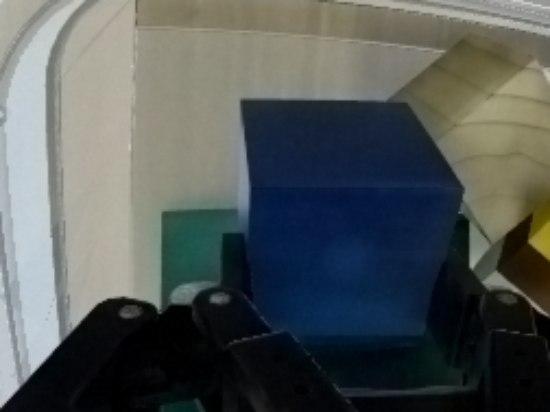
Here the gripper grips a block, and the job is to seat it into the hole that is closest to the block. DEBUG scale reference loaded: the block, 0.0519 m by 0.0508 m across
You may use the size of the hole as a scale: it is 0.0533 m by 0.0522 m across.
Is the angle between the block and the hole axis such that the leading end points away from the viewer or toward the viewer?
away

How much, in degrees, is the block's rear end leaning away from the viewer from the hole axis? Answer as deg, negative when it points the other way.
-8

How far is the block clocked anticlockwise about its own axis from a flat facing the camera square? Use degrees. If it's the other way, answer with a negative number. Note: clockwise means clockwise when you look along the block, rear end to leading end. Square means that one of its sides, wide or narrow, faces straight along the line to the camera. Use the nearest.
14

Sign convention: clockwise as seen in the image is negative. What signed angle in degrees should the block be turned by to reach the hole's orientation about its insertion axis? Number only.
4

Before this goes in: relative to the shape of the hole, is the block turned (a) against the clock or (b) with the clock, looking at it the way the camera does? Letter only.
b

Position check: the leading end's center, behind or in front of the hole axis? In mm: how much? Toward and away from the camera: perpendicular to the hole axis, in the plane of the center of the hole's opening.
0 mm

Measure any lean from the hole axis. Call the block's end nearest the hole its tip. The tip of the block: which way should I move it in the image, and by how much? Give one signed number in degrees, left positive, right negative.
-2°
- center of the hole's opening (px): (320, 301)
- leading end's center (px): (323, 285)
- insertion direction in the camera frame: [0.00, 0.89, 0.46]
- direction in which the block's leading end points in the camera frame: [0.01, 0.81, 0.58]
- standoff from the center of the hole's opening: 6 mm
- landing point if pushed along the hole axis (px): (321, 302)
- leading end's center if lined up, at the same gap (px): (322, 285)
